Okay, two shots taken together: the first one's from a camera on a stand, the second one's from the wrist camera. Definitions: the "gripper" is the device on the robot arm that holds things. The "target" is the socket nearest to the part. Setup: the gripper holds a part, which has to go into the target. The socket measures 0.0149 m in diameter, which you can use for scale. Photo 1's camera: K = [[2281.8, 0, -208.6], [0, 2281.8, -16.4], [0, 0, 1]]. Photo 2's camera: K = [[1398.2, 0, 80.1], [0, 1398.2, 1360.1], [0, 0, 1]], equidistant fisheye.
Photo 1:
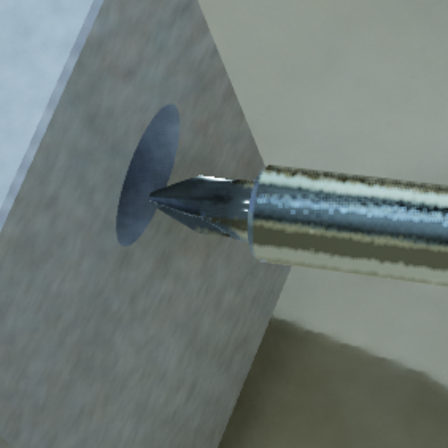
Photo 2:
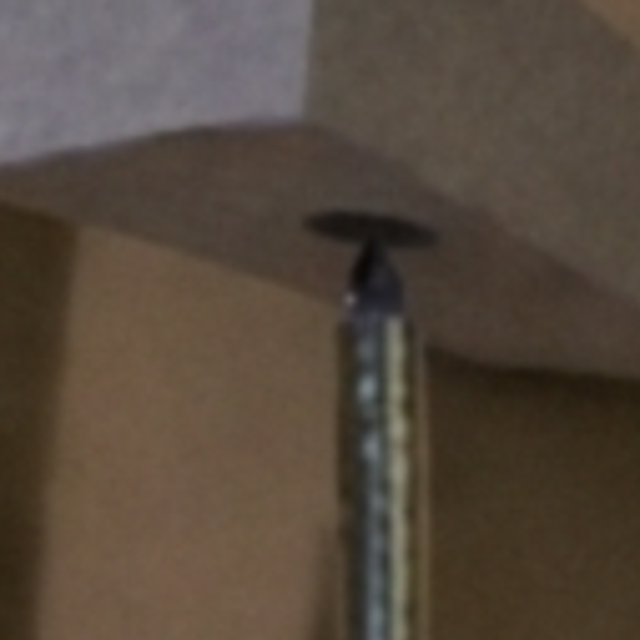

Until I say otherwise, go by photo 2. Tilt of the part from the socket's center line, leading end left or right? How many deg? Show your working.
Leading end at (374, 240)
30 mm back along its center line: (382, 489)
If it were straight, that would be at (347, 494)
The difference has a component of 33.6 px right
At about 9.51 px/mm, that's 33.6 / 9.51 = 3.5 mm
Its tail end leans asin(3.5 / 30) = 7° that way, so its leading end points left
=> left, 7°
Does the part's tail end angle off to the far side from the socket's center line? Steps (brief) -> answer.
If it were straight, the part would be seen about 76° from end-on
It's seen about 66° from end-on
Its tail end leans 76 - 66 = 10° to the near side, so its leading end points to the far side
=> no
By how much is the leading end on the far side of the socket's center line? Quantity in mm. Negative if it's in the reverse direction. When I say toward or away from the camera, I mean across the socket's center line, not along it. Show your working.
Photo 2: leading end at (374, 240), socket at (372, 231)
Photo 1: leading end at (150, 198), socket at (148, 175)
Let g be the gap along the axis, d the offset away from photo 2's camera, and s the offset to the right in photo 2
s ≈ 0.2 mm
In photo 2 it looks 1.0 mm out along the axis: 0.97 g + 0.25 d = 1.0
In photo 1 it looks 2.1 mm across the axis (down is positive): 0.76 d - 0.65 s = 2.1
Solving: g = 0.3 mm, d = 2.9 mm
=> 2.9
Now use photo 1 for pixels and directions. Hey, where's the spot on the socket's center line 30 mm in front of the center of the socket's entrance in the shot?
(446, 281)
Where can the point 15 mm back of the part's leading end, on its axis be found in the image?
(300, 217)
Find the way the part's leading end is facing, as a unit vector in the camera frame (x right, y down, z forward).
[-0.89, -0.08, 0.45]
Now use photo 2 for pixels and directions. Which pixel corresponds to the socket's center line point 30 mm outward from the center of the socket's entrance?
(345, 489)
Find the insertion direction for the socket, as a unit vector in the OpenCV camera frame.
[0.08, -0.84, -0.54]
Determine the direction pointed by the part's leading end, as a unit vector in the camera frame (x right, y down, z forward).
[-0.01, -0.93, -0.37]
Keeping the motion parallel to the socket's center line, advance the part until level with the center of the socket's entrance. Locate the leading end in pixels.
(374, 237)
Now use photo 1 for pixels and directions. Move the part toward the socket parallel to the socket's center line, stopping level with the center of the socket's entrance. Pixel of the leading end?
(147, 197)
